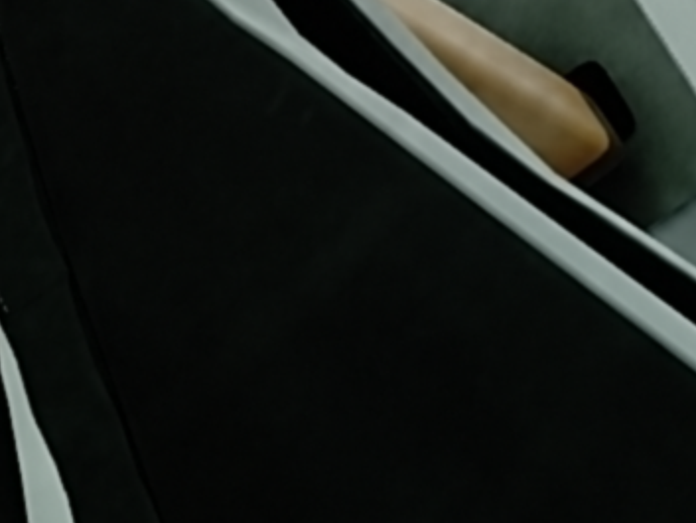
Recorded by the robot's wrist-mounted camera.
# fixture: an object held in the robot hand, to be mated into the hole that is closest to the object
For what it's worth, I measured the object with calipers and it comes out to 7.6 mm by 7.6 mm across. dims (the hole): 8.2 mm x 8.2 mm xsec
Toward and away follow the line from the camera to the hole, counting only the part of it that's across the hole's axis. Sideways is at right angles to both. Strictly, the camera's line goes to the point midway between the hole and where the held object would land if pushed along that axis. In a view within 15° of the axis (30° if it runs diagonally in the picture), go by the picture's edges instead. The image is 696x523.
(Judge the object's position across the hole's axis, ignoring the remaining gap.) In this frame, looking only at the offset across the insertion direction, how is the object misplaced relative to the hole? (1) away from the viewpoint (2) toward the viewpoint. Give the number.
2

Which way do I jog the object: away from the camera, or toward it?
away

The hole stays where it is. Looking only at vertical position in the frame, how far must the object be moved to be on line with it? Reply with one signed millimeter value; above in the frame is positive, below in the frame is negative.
+2.5 mm

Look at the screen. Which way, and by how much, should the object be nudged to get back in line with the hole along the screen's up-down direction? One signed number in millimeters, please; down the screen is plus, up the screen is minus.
-2.5 mm
